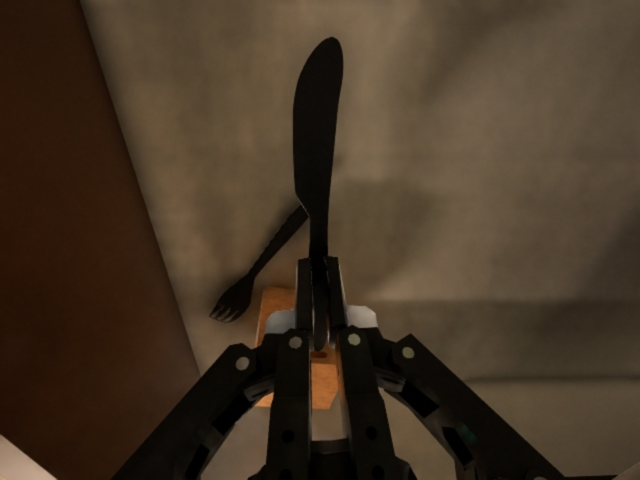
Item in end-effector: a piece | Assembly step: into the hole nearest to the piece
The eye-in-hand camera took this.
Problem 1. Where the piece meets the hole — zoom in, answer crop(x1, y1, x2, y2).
crop(270, 280, 370, 380)
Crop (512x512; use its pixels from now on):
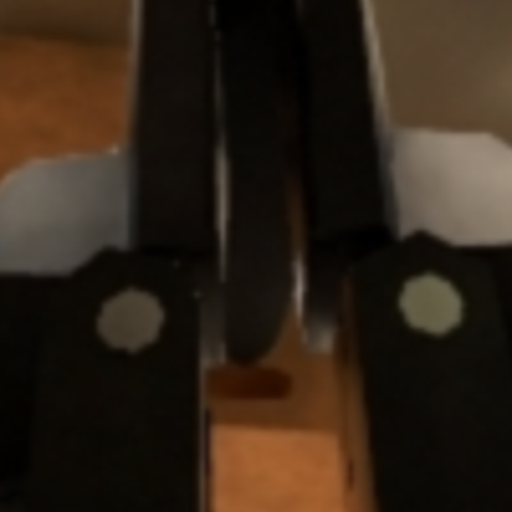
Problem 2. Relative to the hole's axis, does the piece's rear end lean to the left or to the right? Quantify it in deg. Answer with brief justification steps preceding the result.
Leading end at [244, 358]
50 mm back along its center line: [242, 53]
If it were straight, that would be at [348, 62]
The difference has a component of 103.1 px to the left
At about 9.78 px/mm, that's 103.1 / 9.78 = 10.5 mm
Its rear end leans asin(10.5 / 50) = 12° that way, so its leading end points to the right
So: 12 degrees left
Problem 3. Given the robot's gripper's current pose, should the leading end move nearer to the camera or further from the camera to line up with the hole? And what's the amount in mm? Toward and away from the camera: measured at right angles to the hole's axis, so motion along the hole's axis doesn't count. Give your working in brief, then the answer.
Leading end at [244, 358], hole at [232, 379]
Gap along the axis ≈ 3.6 mm
Pushed straight in, it lands at [237, 376]
Its miss has a component of 5.4 px further from the camera
Scale that way ≈ 7.0 px/mm
Offset = 5.4 / 7.0 = 0.8 mm
So: 0.8 mm nearer
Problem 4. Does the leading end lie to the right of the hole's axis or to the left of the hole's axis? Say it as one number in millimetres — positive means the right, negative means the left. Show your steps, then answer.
Leading end at [244, 358], hole at [232, 379]
Gap along the axis ≈ 3.6 mm
Pushed straight in, it lands at [237, 376]
Its miss has a component of 3.3 px to the right
Scale that way ≈ 8.28 px/mm
Offset = 3.3 / 8.28 = 0.4 mm
So: 0.4
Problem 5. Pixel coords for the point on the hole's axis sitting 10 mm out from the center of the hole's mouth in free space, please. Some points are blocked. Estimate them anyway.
[250, 329]
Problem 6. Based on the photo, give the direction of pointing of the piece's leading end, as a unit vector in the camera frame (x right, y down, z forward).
[0.00, 0.83, 0.56]
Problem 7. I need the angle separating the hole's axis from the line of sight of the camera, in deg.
37
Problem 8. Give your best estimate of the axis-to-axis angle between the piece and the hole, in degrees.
13
